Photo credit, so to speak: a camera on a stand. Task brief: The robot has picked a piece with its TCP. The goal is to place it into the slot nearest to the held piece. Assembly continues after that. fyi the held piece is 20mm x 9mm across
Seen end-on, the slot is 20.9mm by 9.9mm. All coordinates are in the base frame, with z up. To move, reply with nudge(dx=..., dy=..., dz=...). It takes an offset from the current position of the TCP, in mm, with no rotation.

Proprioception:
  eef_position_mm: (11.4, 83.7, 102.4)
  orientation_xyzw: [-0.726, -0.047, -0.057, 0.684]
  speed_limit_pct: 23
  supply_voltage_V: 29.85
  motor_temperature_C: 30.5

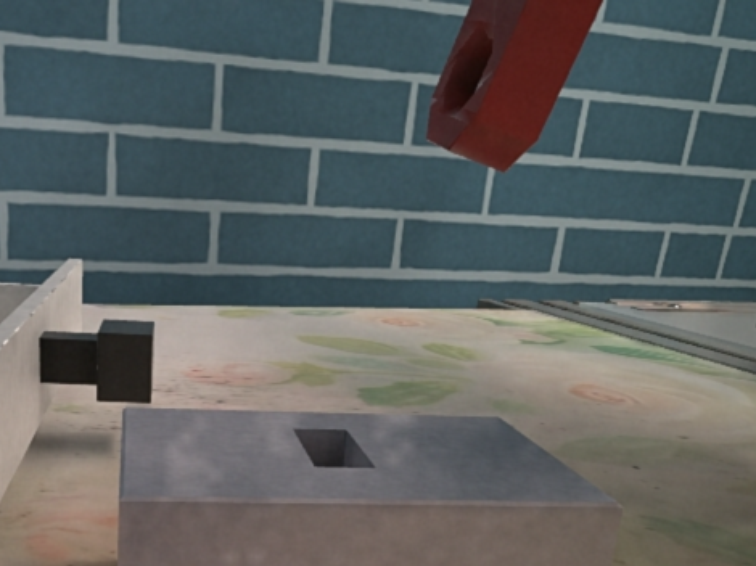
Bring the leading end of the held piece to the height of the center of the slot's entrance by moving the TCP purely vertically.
nudge(dx=0.0, dy=0.0, dz=-46.8)
